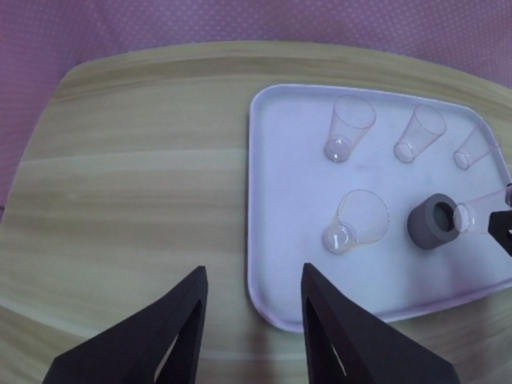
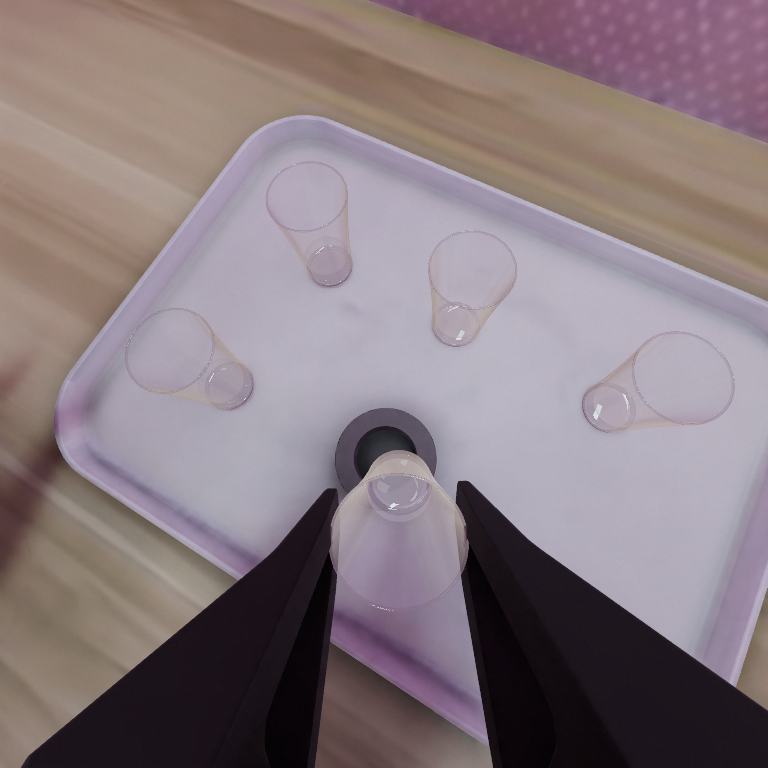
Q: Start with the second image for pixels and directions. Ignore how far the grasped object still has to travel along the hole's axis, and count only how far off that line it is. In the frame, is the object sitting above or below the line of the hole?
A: Below
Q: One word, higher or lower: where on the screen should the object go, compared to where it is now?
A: higher
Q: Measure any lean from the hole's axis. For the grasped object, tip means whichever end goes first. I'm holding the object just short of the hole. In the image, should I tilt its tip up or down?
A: Down
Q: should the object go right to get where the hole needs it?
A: no
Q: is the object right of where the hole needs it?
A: yes
